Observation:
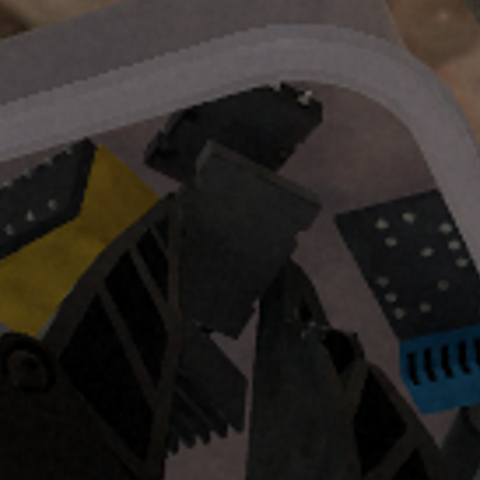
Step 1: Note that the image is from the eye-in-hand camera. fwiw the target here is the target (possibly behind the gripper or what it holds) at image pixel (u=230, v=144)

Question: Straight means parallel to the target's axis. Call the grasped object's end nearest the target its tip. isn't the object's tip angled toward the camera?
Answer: no
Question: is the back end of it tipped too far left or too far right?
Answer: right
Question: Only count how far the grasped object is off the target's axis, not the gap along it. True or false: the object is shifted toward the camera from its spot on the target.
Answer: False
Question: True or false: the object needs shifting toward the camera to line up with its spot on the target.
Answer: True
